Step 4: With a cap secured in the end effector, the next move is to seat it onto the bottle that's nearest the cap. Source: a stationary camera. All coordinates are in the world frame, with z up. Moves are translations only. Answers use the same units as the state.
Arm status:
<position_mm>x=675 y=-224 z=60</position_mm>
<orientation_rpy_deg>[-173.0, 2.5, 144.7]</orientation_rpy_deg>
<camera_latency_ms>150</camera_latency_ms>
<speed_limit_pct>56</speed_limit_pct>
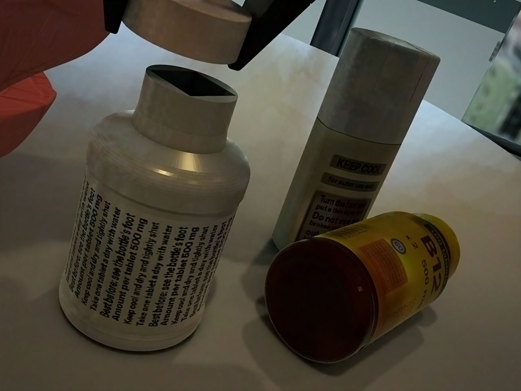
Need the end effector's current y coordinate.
-224 mm
